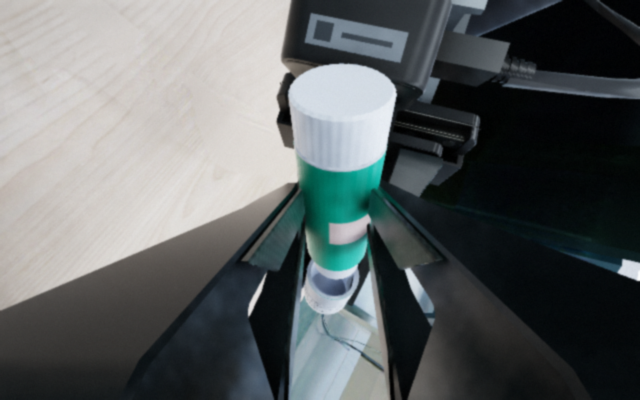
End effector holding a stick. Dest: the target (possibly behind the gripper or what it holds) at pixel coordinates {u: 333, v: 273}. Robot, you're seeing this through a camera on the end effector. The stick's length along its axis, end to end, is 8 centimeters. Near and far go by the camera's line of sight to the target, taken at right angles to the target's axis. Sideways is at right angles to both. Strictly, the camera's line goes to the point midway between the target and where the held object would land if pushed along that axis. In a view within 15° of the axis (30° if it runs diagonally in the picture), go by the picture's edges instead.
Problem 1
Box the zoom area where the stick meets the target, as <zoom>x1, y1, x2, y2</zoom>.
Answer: <zoom>250, 140, 430, 320</zoom>
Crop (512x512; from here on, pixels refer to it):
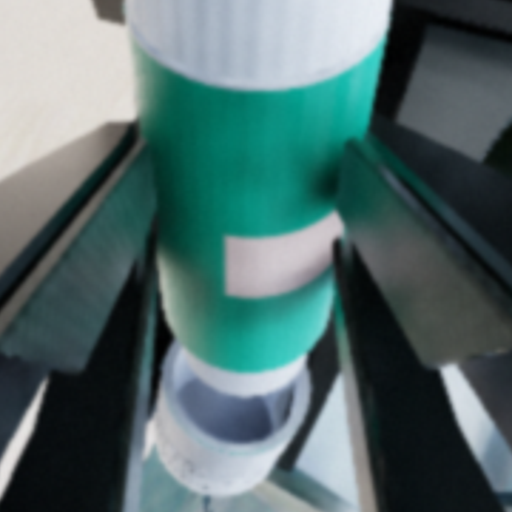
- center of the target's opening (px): (237, 378)
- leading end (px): (245, 335)
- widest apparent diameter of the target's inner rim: 131 px
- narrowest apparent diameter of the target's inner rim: 123 px
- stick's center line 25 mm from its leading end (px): (248, 246)
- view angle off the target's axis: 21°
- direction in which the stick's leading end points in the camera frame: [0.03, 0.63, 0.78]
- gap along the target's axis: 10.6 mm

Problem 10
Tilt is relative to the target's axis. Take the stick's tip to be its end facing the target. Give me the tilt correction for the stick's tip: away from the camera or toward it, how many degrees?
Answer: Away from the camera, 2°

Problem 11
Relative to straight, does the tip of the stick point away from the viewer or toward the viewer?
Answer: toward

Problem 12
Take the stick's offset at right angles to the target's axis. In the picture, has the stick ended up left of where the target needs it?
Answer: Yes

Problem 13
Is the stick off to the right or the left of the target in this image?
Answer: The left

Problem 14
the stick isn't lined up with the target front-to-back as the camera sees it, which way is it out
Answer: back, away from the camera

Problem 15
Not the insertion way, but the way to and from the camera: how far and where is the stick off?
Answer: 2.9 mm too far from the camera

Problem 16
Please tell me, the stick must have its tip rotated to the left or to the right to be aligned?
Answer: To the left.

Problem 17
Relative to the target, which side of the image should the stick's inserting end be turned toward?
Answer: Left
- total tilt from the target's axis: 8°
